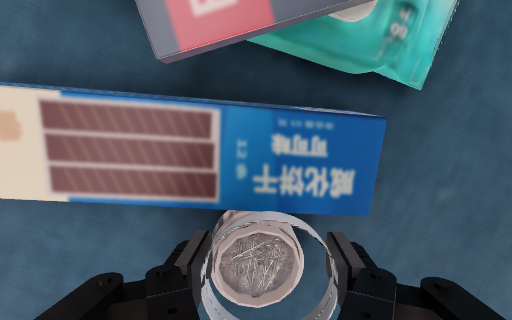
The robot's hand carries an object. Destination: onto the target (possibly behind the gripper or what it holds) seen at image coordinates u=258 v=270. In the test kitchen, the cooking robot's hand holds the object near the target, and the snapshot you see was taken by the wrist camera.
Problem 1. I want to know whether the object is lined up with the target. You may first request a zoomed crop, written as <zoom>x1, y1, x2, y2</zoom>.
<zoom>120, 60, 380, 320</zoom>
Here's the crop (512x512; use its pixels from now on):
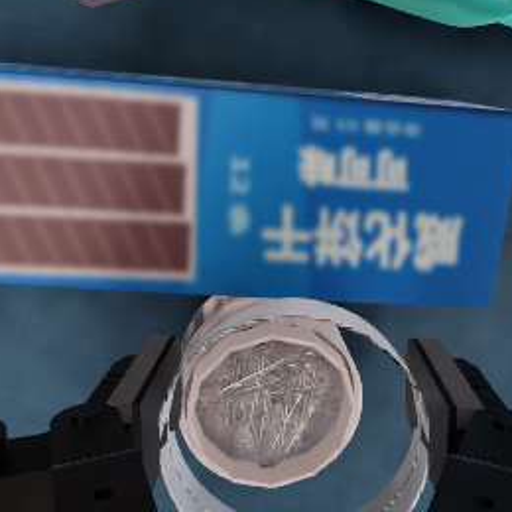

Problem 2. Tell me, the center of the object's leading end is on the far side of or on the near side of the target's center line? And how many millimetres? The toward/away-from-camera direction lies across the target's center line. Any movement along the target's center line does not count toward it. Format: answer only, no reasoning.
Near side, 20.5 mm

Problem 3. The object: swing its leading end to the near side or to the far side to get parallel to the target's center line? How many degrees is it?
Near side, 6°

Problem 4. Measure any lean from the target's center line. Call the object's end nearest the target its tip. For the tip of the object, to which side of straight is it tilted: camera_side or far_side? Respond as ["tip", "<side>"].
["tip", "far_side"]

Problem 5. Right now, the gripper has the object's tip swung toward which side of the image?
Right

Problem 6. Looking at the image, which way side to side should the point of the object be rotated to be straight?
Left
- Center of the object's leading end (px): [292, 415]
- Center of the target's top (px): [273, 414]
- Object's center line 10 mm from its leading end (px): [292, 438]
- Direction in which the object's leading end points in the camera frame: [0.04, -0.15, 0.99]
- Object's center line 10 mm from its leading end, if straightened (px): [299, 441]
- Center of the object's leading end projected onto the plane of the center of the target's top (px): [275, 348]
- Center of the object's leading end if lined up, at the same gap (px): [289, 492]
